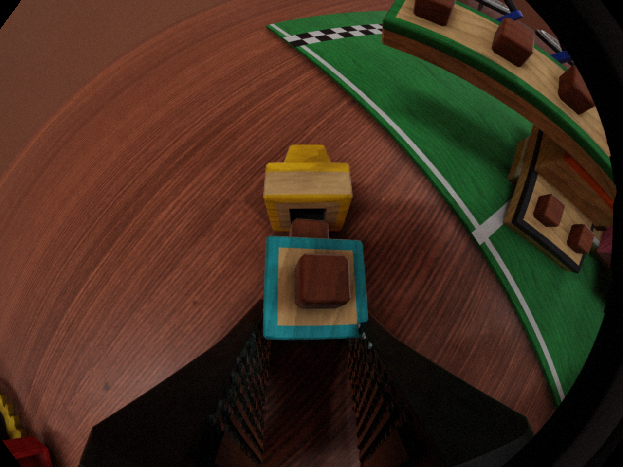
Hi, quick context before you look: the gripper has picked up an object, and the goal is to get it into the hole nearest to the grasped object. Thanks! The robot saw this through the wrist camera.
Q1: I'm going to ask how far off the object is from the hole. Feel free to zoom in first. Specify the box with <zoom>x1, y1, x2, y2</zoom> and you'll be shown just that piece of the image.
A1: <zoom>190, 170, 400, 380</zoom>
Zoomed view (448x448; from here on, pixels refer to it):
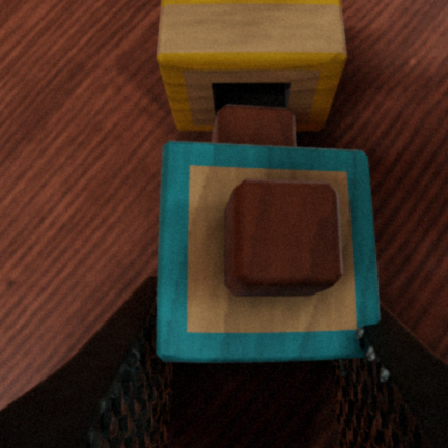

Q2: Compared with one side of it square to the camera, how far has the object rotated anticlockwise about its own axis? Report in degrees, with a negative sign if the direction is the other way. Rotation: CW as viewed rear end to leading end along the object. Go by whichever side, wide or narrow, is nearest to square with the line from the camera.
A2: -9.7

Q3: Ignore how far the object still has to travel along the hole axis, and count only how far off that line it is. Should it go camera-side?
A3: No.

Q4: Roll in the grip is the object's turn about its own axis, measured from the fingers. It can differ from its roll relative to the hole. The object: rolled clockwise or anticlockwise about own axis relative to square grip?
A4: Clockwise

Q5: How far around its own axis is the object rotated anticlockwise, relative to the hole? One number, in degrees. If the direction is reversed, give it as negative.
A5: -8.7

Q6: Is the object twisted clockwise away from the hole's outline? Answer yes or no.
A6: Yes
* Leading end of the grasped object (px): (251, 118)
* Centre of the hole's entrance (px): (251, 100)
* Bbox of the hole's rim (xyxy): [211, 82, 291, 116]
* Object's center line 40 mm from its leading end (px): (255, 344)
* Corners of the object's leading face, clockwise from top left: (218, 99), (296, 104), (280, 134), (211, 131)
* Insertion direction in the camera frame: [-0.01, -0.93, 0.38]
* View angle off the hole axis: 64.0°
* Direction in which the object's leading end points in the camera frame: [-0.02, -0.92, 0.39]
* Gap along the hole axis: 4.0 mm
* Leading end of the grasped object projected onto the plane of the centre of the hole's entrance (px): (251, 98)
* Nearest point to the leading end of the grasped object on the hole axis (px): (251, 120)
